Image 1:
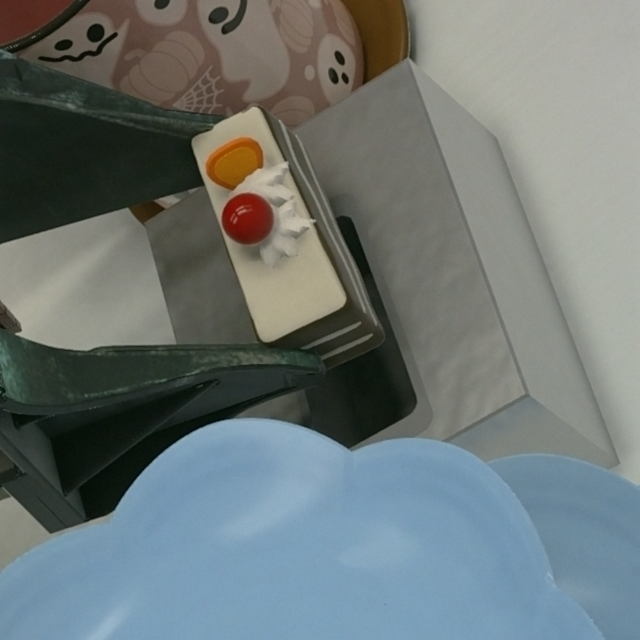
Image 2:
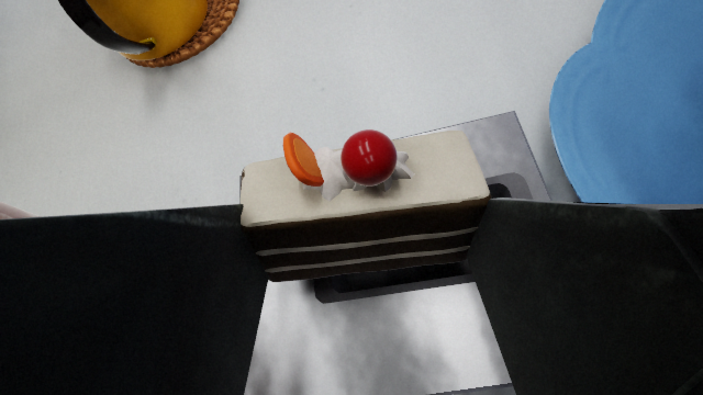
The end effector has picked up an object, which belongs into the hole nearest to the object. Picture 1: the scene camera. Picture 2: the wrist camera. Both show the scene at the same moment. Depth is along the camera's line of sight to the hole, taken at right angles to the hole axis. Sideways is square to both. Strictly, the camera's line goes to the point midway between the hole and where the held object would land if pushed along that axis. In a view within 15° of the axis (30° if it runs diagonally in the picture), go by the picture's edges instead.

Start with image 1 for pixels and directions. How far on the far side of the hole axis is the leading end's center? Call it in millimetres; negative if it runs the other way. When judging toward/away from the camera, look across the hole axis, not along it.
17
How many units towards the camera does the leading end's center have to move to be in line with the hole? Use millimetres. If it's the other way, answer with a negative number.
17
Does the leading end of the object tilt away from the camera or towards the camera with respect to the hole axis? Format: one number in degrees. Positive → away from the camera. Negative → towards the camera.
14
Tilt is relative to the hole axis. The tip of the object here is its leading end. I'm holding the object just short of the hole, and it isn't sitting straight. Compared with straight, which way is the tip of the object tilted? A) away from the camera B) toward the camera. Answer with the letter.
A
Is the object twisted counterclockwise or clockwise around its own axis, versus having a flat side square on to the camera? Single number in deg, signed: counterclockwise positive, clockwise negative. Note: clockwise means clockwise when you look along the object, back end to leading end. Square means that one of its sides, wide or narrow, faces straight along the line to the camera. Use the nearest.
-22
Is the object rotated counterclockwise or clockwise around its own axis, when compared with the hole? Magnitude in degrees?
0°
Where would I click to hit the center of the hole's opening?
(339, 333)
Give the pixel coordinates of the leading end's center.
(306, 262)
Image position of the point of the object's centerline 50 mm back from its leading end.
(242, 199)
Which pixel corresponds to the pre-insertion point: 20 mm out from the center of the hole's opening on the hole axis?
(299, 305)
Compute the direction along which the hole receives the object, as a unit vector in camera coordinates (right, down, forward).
[0.53, 0.37, 0.76]
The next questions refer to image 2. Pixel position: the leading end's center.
(363, 240)
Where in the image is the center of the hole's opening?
(421, 240)
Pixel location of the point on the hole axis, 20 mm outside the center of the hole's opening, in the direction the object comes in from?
(418, 220)
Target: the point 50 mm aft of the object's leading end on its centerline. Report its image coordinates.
(357, 135)
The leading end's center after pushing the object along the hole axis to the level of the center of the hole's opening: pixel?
(367, 248)
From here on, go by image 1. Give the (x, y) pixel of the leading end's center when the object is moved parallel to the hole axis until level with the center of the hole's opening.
(323, 275)
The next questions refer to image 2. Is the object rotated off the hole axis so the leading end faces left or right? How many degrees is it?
Left, 12°
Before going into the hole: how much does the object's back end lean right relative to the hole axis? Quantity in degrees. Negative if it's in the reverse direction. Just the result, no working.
12
